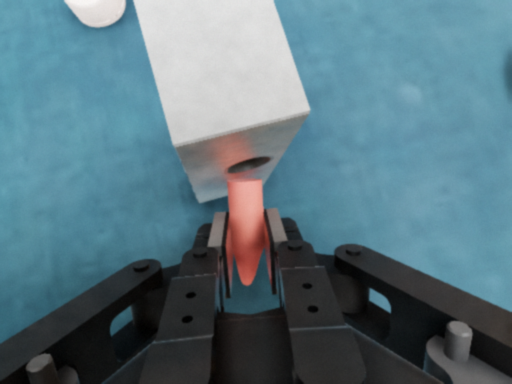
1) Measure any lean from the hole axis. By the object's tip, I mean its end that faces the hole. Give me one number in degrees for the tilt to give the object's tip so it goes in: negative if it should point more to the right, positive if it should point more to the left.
+14°
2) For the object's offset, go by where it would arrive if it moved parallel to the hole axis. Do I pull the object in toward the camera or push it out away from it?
Pull it in toward the camera, 12.7 mm.
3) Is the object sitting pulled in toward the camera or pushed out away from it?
Pushed out away from the camera, 12.7 mm.
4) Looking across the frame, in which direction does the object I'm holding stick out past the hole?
To the left.
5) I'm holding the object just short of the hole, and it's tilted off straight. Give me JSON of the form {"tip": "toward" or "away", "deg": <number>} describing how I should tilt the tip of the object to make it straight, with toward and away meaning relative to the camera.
{"tip": "away", "deg": 15}
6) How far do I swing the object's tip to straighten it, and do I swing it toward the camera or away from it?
15°, away from the camera
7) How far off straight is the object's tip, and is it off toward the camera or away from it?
15°, toward the camera
